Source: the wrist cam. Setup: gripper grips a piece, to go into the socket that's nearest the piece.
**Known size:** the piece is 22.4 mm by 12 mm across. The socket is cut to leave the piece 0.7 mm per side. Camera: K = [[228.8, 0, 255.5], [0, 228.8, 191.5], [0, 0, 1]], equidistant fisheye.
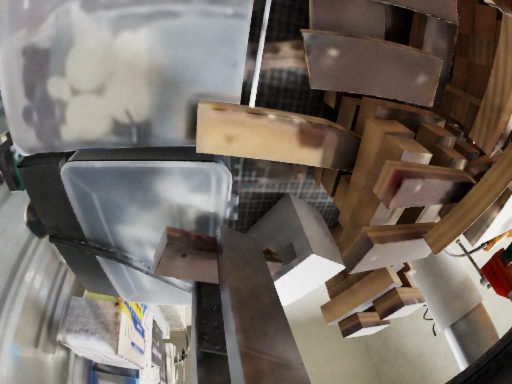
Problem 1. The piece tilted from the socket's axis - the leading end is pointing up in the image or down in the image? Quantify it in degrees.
8 degrees up
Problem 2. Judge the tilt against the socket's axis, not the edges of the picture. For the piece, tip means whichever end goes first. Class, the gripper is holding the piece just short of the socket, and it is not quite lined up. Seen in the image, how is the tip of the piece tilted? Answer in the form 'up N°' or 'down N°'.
up 8°
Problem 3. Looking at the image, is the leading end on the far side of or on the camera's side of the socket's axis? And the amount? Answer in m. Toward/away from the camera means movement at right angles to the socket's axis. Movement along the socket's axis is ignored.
0.007 m to the camera's side
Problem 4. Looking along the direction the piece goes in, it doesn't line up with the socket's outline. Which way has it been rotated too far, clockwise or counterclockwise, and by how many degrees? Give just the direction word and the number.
counterclockwise 11
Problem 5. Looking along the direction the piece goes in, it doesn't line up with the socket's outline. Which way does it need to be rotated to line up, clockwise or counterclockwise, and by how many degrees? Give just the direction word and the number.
clockwise 11
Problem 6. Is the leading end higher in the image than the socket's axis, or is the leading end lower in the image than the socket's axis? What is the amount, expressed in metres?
0.009 m lower
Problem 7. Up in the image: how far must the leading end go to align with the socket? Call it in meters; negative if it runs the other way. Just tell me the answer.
0.009
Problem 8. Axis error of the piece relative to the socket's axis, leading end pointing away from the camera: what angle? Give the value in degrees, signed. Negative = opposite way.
1
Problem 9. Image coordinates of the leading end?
(269, 268)
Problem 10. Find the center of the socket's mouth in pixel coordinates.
(282, 259)
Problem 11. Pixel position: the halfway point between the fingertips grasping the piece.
(224, 256)
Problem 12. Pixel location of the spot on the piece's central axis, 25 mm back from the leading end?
(234, 264)
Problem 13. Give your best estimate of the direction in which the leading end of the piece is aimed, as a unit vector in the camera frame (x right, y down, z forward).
[0.79, 0.29, 0.54]
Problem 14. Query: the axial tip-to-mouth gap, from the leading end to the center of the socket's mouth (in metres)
0.014
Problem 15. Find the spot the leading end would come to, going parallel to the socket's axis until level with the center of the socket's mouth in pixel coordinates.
(284, 273)
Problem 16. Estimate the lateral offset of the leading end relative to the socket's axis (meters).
0.011
